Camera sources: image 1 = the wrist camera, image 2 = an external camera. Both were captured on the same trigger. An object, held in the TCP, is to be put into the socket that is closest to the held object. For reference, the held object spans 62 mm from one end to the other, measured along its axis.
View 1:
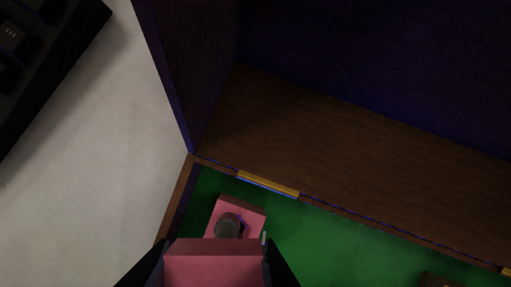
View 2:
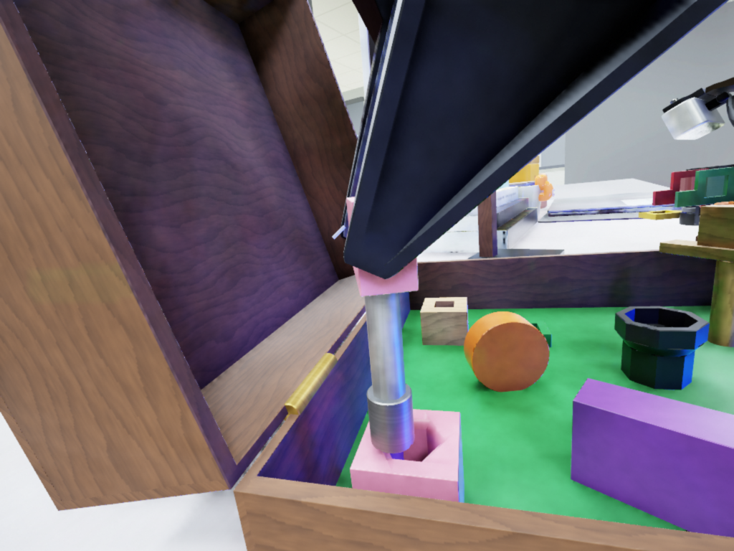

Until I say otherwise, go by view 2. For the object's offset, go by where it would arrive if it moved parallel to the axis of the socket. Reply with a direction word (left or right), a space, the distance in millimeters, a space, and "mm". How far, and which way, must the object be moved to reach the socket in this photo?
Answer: right 5 mm
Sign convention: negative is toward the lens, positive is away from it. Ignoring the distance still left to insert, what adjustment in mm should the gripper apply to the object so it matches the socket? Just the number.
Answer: 2
